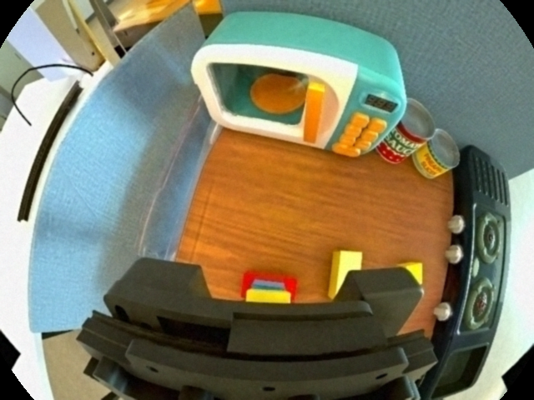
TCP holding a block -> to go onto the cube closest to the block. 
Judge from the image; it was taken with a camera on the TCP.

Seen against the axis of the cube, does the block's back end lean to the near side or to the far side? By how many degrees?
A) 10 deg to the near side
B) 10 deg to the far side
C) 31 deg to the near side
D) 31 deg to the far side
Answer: A
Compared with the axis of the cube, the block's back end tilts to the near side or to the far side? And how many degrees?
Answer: Near side, 10 deg
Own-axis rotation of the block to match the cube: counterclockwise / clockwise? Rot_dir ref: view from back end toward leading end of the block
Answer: Clockwise
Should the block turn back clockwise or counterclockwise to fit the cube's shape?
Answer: clockwise
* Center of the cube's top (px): (266, 302)
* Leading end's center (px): (267, 307)
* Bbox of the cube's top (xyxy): [247, 283, 285, 319]
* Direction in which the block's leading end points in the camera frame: [-0.01, 0.38, 0.92]
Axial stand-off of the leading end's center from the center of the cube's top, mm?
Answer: Hard to tell when looking along the axis: probably 2 to 21 mm. A side view would settle it.
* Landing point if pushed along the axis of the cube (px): (267, 304)
